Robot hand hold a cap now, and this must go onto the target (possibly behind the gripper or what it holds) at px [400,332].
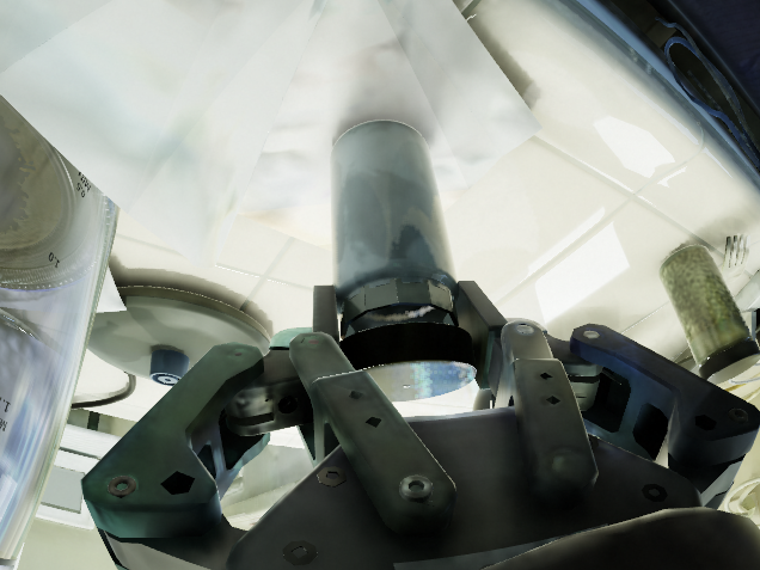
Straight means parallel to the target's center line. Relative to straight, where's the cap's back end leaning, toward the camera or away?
It's leaning away from the camera.

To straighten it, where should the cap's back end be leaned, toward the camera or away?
It should be leaned toward the camera.
